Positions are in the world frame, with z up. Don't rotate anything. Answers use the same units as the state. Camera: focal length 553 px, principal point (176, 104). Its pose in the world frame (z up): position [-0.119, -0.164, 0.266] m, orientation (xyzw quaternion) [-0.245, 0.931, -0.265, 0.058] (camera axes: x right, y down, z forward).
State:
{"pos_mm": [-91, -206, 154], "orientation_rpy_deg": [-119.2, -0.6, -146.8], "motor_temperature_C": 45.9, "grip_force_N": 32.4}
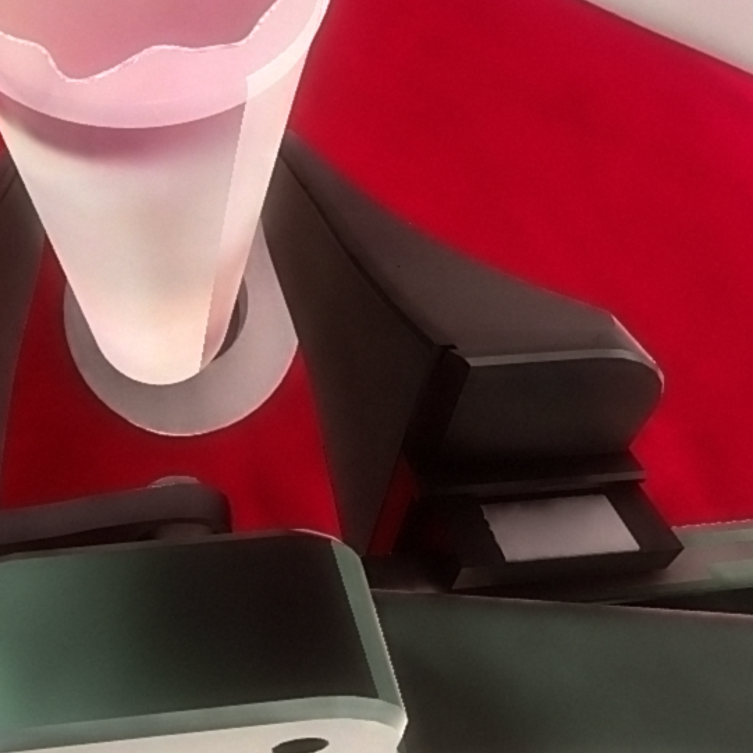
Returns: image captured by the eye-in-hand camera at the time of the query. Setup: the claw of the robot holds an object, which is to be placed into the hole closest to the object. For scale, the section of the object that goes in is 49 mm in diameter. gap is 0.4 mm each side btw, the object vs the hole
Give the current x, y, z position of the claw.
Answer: [-91, -206, 154]
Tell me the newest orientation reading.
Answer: [-119.2, -0.6, -146.8]
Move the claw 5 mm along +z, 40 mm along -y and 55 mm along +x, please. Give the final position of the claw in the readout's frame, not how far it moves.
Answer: [-36, -246, 159]
